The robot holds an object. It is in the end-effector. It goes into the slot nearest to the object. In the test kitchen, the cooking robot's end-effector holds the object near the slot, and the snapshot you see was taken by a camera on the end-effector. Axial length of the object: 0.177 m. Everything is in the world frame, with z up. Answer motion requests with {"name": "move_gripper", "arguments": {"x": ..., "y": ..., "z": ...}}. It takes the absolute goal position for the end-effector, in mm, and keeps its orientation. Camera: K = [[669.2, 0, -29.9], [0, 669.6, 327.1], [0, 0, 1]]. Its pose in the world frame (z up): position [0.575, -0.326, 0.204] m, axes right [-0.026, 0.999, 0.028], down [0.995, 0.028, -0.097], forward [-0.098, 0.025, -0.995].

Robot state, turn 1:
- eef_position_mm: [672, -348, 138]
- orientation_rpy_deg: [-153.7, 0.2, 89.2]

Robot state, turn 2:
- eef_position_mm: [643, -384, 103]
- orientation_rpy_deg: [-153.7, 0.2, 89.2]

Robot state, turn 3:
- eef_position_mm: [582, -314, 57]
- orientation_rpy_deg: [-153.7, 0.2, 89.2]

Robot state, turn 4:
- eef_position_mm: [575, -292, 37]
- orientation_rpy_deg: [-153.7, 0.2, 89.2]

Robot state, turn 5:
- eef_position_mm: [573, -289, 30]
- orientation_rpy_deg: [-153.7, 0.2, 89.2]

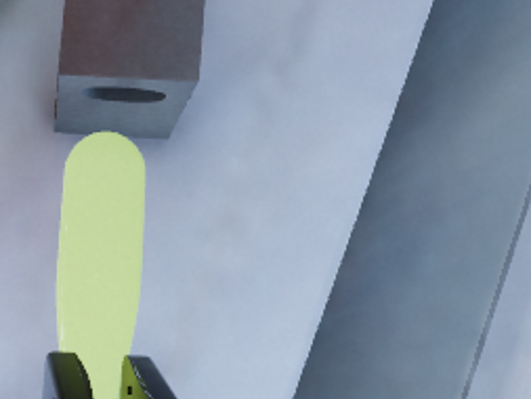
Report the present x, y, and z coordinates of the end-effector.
[573, -289, 30]
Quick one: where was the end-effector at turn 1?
[672, -348, 138]
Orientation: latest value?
[-153.7, 0.2, 89.2]
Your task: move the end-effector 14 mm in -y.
{"name": "move_gripper", "arguments": {"x": 573, "y": -303, "z": 30}}
